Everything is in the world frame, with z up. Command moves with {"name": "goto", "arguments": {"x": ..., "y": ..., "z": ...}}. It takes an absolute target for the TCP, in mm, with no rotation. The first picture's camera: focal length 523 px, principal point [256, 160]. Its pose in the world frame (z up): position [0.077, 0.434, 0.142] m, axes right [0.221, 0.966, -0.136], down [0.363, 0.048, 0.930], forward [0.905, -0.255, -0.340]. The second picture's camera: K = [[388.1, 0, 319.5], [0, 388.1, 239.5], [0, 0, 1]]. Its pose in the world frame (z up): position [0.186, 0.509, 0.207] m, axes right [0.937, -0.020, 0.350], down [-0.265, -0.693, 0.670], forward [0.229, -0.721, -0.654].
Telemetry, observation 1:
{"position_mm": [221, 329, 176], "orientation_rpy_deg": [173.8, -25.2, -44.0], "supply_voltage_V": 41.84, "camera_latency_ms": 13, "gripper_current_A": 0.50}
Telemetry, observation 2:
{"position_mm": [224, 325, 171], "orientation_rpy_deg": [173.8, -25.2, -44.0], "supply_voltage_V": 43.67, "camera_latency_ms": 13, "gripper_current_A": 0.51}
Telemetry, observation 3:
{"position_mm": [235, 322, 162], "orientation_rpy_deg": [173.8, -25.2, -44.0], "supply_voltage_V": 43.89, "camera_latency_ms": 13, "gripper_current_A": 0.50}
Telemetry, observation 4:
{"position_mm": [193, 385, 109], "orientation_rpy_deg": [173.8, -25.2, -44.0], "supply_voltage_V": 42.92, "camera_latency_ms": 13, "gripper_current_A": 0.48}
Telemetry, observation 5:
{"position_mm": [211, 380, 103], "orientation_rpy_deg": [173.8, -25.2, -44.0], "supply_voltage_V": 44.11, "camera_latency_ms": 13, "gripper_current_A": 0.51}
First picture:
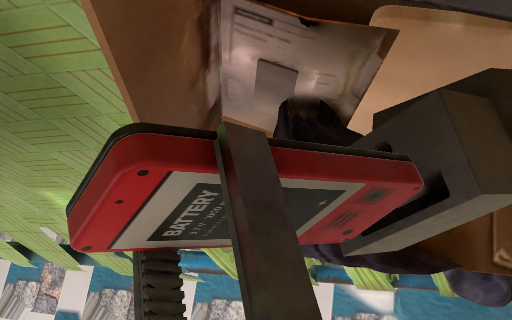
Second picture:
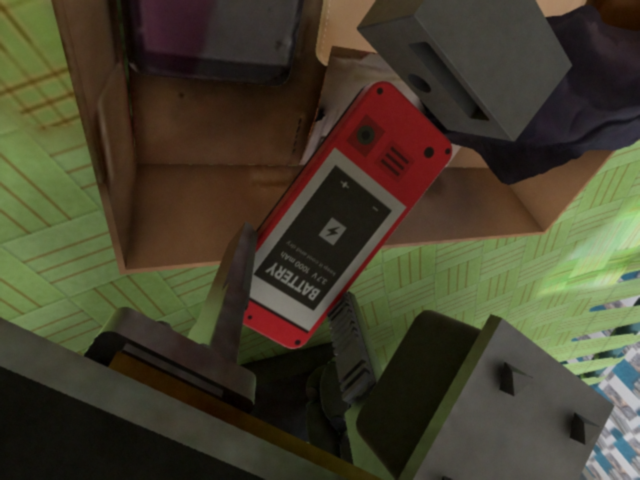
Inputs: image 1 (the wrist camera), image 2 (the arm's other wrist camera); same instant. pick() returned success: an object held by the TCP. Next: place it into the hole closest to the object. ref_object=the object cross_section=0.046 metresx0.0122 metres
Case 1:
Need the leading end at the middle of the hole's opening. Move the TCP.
{"name": "goto", "arguments": {"x": 229, "y": 387, "z": 98}}
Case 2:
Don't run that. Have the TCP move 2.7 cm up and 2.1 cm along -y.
{"name": "goto", "arguments": {"x": 211, "y": 359, "z": 130}}
